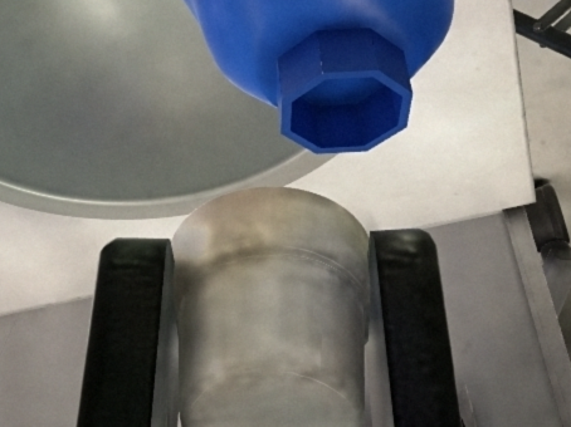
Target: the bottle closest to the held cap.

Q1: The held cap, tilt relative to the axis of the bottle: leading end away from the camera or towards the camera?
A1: Away
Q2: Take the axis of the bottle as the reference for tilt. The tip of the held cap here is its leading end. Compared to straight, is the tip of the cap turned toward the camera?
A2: No
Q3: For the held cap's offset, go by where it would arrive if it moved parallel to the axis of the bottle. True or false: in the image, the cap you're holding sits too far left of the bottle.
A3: True
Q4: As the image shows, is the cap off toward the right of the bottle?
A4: No
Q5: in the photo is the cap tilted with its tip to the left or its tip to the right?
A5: right
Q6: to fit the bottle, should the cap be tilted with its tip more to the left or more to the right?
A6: left
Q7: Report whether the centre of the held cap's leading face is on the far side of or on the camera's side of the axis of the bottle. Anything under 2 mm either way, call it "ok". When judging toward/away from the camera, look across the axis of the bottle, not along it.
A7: Camera's side
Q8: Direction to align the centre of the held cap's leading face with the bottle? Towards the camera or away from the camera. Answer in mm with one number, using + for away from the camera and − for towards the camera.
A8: 7.0
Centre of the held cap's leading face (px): (270, 258)
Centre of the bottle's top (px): (346, 114)
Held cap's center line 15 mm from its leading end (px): (270, 359)
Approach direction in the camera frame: [-0.07, -0.75, 0.66]
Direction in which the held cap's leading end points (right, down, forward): [0.02, -0.58, 0.81]
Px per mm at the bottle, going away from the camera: 4.3
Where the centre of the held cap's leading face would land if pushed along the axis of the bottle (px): (254, 95)
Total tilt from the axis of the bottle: 14 degrees
